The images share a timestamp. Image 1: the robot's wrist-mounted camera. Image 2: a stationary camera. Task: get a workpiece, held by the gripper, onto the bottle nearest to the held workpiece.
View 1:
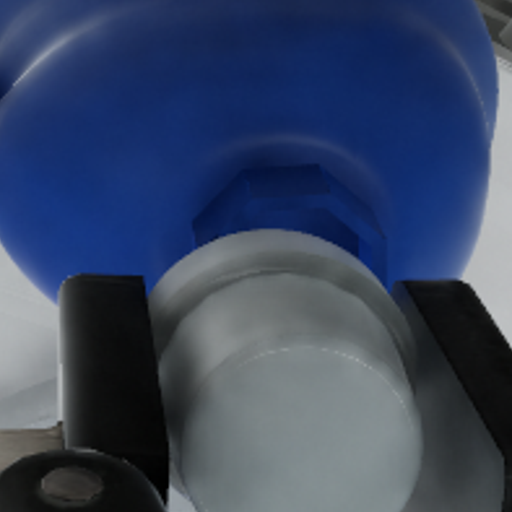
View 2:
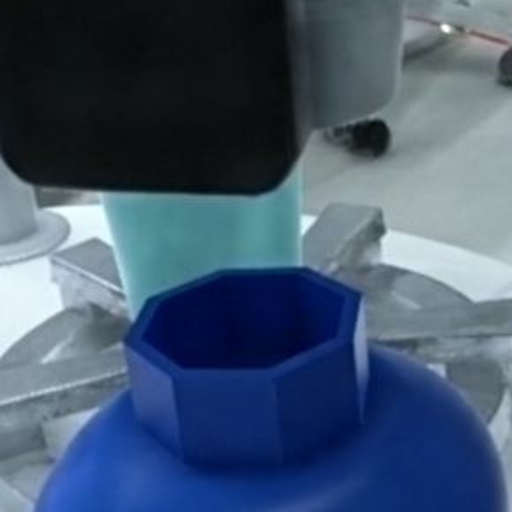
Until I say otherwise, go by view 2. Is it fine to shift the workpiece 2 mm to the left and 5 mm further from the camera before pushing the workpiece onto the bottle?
No. That move goes the wrong way. Swing the workpiece's rear end 9 degrees to the left, pivoting on its leading end. Shift the workpiece 2 mm to the left and 5 mm nearer to the camera. Then slide it straight on.
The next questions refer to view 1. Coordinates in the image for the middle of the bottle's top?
[293, 282]
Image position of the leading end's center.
[265, 362]
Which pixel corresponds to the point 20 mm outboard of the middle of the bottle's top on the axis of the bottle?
[326, 375]
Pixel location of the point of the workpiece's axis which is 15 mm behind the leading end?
[286, 416]
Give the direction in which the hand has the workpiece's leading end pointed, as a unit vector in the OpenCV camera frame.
[0.03, -0.23, 0.97]
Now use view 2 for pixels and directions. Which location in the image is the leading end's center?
[240, 80]
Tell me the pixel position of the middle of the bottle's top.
[244, 318]
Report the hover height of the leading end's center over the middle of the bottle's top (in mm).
18 mm
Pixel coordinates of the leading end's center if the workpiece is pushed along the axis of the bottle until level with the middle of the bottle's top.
[265, 287]
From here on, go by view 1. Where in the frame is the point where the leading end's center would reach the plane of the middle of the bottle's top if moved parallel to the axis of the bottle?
[240, 278]
